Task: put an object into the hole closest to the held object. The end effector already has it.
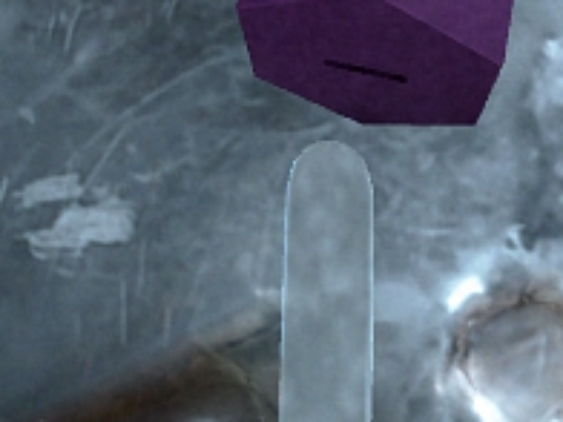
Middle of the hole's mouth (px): [365, 70]
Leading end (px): [330, 141]
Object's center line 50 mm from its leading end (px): [325, 418]
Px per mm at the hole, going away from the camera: 2.2
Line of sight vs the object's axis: 67°
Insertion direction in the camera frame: [0.26, -0.93, 0.26]
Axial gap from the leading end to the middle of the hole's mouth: 17.2 mm
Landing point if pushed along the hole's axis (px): [351, 61]
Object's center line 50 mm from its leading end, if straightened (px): [257, 408]
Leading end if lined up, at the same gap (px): [344, 150]
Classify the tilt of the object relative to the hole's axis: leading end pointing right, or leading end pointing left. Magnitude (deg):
Left, 13°
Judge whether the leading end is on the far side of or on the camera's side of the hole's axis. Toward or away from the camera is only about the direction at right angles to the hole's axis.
Camera's side
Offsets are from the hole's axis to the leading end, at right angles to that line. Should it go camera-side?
No.
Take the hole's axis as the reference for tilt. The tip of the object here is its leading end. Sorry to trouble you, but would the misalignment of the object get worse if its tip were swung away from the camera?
Yes
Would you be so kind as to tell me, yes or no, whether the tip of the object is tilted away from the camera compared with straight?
Yes
